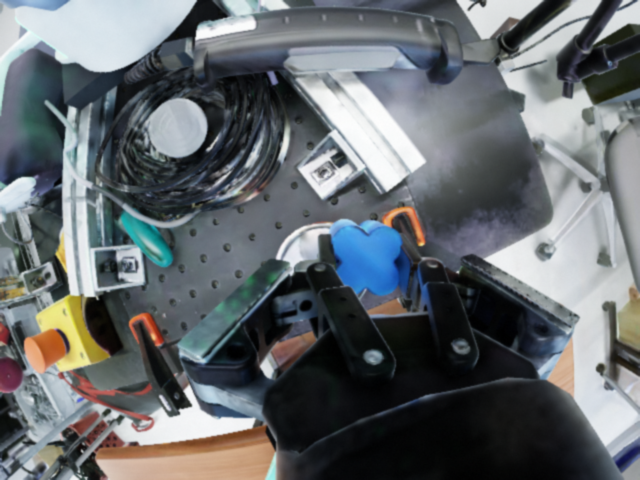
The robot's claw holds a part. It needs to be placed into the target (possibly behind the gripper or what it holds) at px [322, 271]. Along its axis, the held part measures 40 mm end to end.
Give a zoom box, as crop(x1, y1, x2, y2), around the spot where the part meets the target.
crop(200, 130, 480, 410)
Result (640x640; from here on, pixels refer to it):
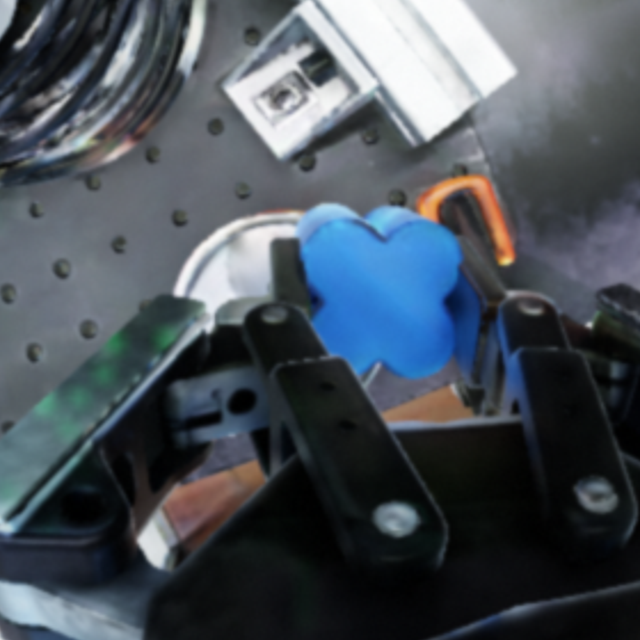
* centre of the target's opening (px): (278, 323)
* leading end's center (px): (358, 270)
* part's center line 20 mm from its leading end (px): (369, 284)
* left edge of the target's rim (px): (180, 322)
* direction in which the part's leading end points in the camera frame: [-0.01, -0.15, 0.99]
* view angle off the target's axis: 10.8°
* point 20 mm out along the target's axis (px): (277, 337)
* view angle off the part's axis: 12.6°
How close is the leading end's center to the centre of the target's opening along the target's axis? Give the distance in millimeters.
Can't tell exactly from nearly end-on: about 0 to 21 mm. A look from the side would help.
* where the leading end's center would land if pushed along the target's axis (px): (356, 267)
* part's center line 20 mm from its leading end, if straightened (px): (366, 279)
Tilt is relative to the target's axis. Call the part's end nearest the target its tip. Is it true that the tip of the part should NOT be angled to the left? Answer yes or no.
yes
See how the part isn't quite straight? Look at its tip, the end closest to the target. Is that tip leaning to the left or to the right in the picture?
Left
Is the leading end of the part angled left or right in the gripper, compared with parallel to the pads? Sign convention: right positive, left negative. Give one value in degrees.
+1.0
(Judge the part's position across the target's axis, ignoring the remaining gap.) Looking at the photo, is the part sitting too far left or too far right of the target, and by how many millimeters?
Too far right, 22 mm
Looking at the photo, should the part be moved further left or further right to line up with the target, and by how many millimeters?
Further left, 22 mm
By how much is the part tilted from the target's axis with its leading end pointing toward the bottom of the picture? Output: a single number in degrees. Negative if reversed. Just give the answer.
-3.7
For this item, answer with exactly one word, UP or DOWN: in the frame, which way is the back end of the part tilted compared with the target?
DOWN
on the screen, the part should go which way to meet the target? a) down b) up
a
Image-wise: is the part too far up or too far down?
Too far up
